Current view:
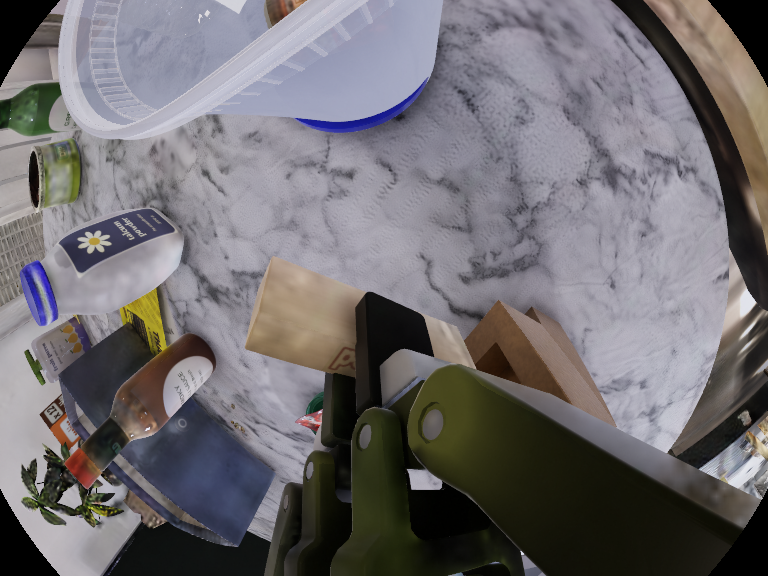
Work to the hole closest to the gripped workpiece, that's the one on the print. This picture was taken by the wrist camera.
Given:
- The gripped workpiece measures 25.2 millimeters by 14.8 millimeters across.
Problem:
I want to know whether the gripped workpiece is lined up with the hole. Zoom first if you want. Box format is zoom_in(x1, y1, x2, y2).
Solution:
zoom_in(230, 186, 620, 576)
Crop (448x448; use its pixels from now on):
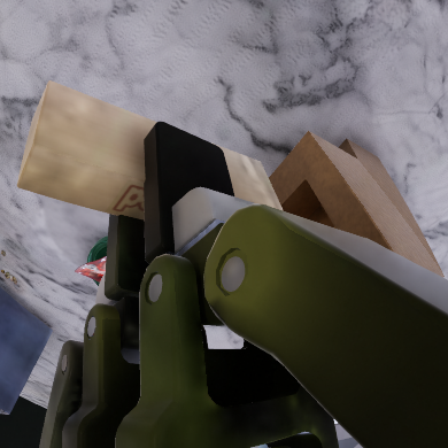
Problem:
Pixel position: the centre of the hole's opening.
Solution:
(304, 221)
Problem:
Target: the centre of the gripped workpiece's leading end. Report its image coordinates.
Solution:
(259, 201)
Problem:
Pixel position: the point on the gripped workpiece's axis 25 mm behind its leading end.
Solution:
(199, 184)
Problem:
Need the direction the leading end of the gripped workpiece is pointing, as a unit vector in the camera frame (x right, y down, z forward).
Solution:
[0.83, 0.34, 0.44]
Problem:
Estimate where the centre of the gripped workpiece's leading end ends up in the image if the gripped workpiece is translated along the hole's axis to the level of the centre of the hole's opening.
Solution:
(308, 218)
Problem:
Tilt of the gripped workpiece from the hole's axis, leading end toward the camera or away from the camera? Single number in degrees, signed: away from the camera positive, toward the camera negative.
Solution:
+4
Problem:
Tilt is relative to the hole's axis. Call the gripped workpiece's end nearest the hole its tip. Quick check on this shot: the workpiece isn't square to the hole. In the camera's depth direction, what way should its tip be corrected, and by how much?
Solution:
Toward the camera, 4°
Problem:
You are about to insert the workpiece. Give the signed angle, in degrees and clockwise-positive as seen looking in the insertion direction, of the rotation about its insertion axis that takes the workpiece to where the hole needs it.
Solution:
-5°
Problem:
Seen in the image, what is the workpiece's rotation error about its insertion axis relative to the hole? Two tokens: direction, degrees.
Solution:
clockwise 5
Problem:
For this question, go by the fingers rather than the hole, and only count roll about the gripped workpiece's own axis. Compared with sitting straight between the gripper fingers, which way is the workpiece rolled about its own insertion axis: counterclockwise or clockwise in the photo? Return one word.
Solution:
counterclockwise
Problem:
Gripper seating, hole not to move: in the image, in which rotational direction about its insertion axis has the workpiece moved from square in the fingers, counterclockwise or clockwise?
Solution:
Counterclockwise
